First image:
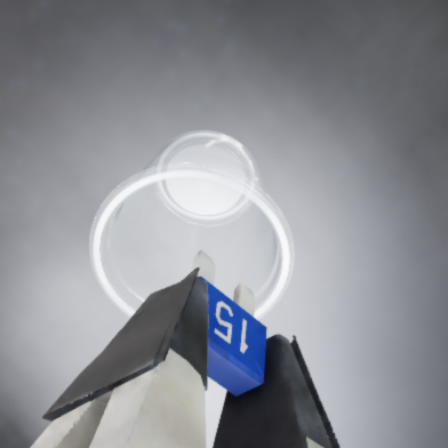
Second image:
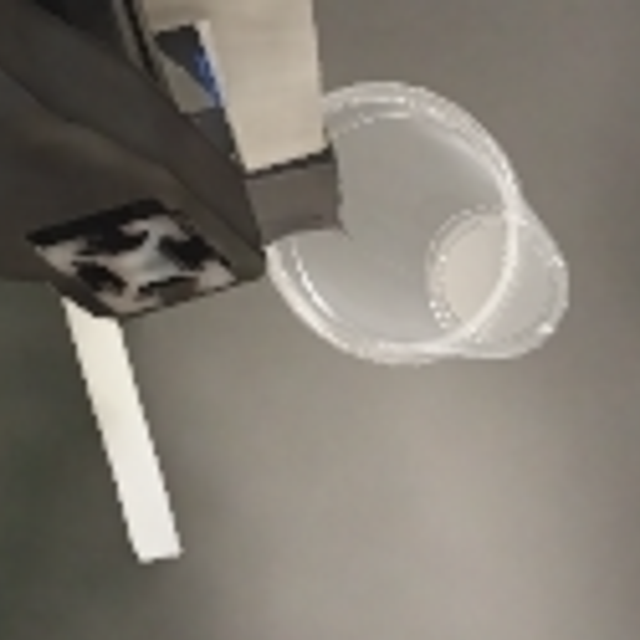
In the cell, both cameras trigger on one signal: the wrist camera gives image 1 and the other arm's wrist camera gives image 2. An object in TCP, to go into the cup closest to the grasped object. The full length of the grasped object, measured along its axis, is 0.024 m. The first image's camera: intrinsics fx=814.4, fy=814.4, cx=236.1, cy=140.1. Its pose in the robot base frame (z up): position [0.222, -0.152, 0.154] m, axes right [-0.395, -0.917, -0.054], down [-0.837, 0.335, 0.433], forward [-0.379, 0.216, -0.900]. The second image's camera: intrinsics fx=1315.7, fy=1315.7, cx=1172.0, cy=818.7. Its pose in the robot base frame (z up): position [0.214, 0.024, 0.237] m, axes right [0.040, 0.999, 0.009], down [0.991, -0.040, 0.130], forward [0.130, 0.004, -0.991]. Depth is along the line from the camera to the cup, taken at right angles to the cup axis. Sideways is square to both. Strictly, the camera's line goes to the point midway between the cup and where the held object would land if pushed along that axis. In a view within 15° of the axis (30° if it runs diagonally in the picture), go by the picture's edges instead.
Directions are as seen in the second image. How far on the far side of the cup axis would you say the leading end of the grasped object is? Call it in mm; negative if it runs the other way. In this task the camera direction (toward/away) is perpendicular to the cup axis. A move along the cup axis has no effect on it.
7.7
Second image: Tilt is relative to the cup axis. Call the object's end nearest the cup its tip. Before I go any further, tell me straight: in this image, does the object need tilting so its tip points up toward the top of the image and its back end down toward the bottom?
Yes
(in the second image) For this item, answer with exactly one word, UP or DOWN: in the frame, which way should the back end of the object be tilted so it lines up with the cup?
DOWN
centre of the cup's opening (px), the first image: (190, 257)
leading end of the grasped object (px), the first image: (226, 270)
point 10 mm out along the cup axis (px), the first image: (185, 286)
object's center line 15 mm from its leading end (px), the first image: (219, 328)
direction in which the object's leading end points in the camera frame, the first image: [0.08, -0.62, 0.78]
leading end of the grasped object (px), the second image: (332, 195)
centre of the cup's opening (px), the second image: (389, 223)
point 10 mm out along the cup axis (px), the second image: (351, 203)
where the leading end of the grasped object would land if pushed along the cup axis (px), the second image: (344, 201)
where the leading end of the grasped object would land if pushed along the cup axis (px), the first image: (227, 261)
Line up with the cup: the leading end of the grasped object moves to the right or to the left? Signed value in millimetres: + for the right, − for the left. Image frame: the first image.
-7.7
